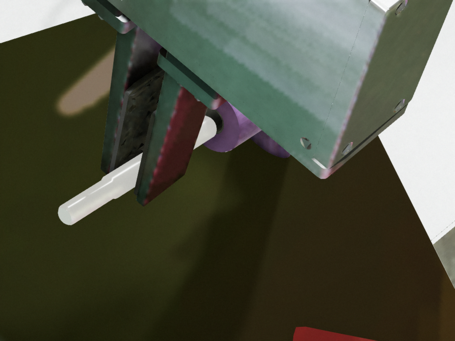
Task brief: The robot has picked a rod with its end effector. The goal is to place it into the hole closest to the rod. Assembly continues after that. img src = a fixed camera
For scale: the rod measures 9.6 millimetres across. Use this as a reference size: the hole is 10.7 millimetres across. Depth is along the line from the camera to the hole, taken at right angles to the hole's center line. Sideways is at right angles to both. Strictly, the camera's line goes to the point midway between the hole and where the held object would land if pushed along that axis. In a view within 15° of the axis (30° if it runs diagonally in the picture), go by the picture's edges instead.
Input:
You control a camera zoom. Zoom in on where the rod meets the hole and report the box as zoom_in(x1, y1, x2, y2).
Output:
zoom_in(150, 90, 250, 190)
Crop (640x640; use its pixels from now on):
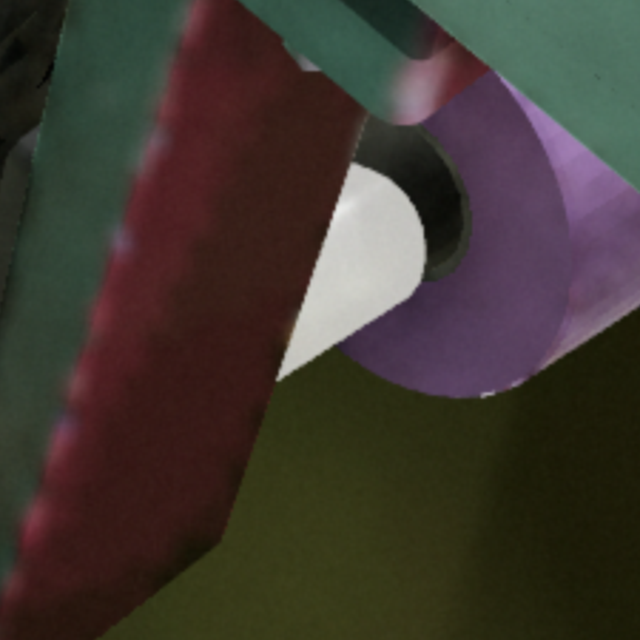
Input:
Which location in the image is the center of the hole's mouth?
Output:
(396, 193)
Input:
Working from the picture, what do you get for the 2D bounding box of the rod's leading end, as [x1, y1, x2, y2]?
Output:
[318, 155, 436, 295]
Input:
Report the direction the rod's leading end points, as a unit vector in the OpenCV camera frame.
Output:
[0.62, -0.41, 0.67]
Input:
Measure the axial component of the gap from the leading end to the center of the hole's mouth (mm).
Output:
1.5
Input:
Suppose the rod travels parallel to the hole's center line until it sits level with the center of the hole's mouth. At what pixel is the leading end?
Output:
(392, 216)
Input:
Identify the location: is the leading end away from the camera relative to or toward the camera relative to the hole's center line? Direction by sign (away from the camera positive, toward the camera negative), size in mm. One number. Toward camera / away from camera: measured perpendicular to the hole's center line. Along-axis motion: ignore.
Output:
+1.4
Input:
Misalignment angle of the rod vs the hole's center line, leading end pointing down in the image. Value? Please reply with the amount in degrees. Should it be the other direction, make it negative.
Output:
0
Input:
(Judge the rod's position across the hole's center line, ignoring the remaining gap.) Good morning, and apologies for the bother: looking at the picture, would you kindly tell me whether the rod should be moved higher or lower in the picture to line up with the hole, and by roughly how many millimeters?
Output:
Higher, by 1.1 mm
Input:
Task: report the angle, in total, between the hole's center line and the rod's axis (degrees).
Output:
0
